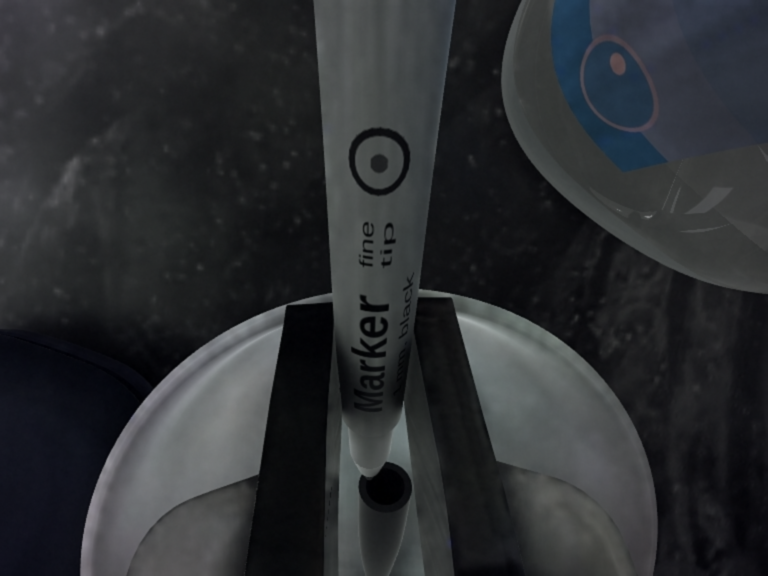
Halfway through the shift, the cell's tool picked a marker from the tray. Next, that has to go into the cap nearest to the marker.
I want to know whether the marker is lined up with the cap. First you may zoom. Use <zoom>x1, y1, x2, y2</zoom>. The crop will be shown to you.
<zoom>300, 390, 440, 530</zoom>
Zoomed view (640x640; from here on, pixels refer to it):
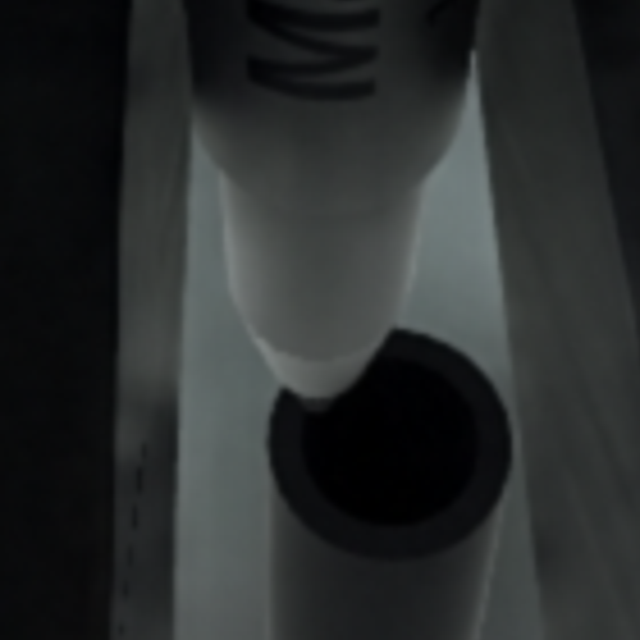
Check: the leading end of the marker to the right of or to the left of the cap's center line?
Left
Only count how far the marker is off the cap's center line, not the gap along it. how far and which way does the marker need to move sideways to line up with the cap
4.0 mm right
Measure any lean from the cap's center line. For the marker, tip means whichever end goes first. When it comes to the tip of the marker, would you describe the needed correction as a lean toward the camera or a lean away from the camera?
Toward
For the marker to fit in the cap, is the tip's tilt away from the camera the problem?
Yes
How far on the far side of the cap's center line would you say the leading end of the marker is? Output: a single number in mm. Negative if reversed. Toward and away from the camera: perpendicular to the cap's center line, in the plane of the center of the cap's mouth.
-0.4
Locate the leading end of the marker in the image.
[316, 399]
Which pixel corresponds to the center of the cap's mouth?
[389, 439]
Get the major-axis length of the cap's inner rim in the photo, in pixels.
178
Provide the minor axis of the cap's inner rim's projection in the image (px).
166
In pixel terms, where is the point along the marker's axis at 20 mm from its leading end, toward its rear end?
[321, 239]
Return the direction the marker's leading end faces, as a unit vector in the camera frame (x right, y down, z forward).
[-0.04, 0.67, 0.74]
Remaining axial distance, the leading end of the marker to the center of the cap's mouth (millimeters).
3.8 mm
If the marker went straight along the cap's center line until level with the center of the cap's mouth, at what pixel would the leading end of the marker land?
[314, 440]
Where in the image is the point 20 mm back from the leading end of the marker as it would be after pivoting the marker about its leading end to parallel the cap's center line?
[331, 155]
